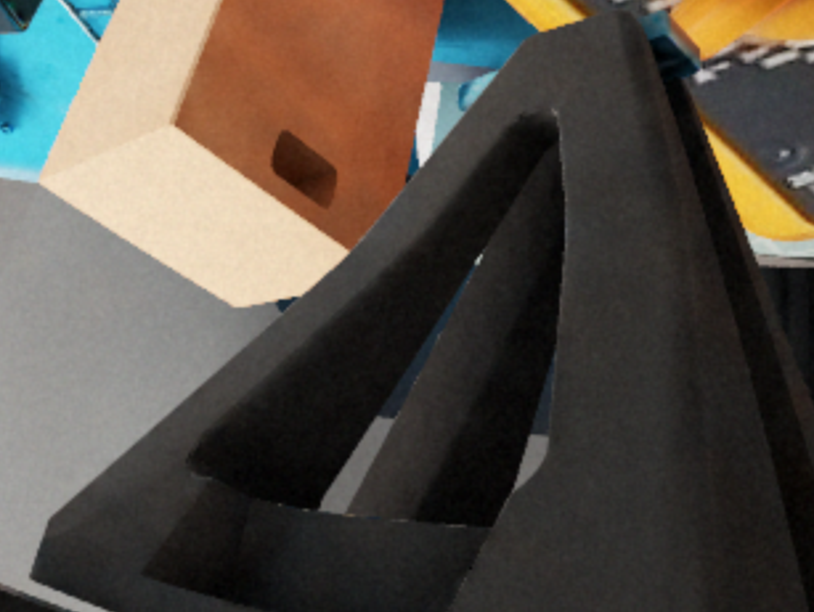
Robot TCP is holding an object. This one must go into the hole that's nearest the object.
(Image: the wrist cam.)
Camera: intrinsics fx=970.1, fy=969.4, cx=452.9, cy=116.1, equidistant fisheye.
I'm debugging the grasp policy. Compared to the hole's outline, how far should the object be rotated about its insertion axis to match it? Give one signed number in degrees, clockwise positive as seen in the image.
7°
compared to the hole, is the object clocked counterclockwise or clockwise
counterclockwise
